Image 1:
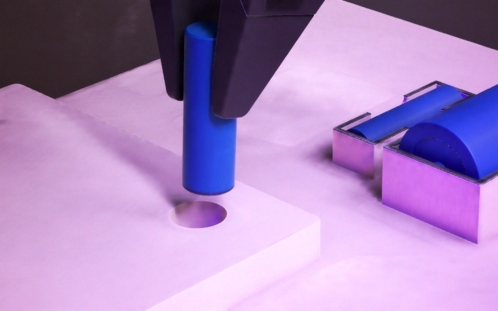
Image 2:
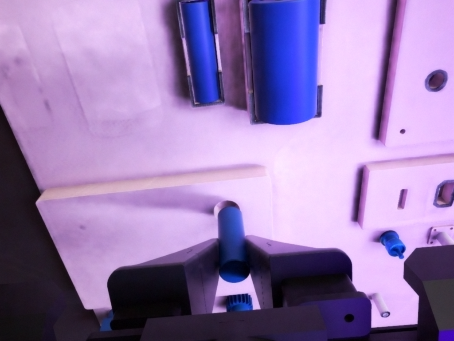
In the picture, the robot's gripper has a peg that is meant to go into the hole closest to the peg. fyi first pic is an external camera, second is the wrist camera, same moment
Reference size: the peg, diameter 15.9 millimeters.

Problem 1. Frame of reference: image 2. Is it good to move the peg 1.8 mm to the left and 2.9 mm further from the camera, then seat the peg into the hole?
Not yet. Swing the peg's rear end 3.9 deg further from the camera, pivoting on its leading end. Then make that move, and push it straight in.
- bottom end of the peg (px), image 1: (208, 185)
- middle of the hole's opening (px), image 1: (198, 214)
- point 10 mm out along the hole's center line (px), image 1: (197, 184)
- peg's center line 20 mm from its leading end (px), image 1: (209, 123)
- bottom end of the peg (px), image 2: (230, 216)
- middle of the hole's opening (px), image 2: (226, 211)
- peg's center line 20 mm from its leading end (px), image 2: (231, 235)
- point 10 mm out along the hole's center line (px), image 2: (227, 220)
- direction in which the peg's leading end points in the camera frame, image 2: [-0.04, -0.45, 0.89]
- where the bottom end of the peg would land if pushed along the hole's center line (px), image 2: (229, 207)
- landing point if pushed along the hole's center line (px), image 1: (209, 212)
